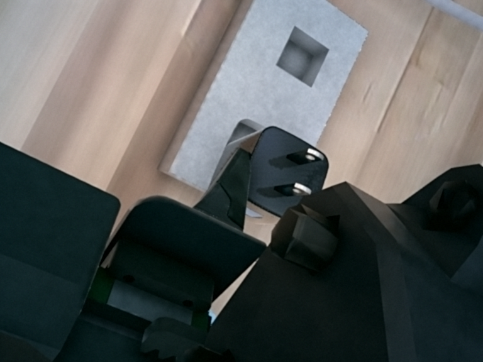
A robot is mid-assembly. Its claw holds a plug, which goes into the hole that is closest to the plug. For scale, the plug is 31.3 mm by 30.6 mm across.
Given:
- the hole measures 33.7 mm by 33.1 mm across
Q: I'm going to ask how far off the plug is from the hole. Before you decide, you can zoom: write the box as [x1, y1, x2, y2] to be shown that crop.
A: [70, 60, 310, 300]
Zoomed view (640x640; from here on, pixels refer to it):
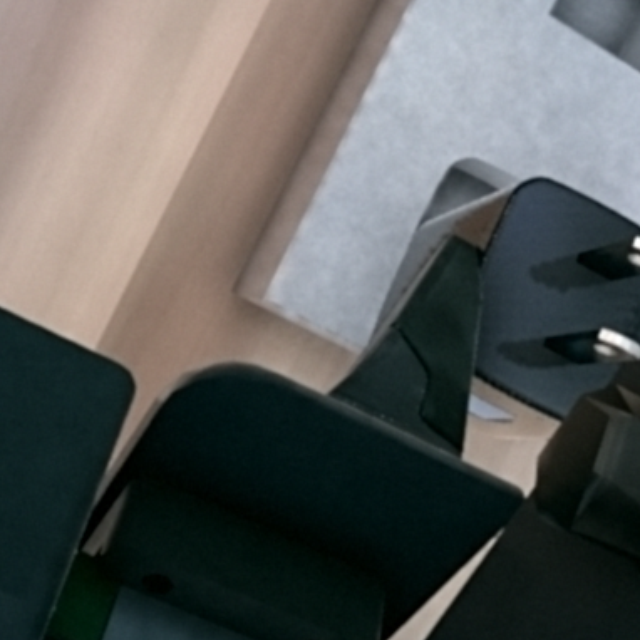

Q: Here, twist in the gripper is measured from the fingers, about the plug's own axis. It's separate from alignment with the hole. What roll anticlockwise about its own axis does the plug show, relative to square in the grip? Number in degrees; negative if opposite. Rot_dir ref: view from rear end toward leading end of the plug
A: 1

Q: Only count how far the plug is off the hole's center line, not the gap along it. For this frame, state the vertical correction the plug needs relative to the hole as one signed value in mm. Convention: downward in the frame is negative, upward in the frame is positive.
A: +12.5 mm

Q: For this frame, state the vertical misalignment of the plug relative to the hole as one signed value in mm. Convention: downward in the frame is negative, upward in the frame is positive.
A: -12.5 mm

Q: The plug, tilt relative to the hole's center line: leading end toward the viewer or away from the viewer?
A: Toward

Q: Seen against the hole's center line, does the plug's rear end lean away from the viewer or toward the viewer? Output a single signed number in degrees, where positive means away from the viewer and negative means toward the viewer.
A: 2

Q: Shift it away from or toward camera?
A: Away

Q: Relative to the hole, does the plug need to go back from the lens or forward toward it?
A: Back from the lens, 14.8 mm.
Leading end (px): (469, 328)
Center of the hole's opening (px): (493, 261)
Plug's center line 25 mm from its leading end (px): (537, 316)
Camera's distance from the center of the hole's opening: 23.3 cm

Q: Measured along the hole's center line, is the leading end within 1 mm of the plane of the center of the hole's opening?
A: No
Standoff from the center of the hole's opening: 30.4 mm
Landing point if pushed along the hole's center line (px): (413, 317)
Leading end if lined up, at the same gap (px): (559, 264)
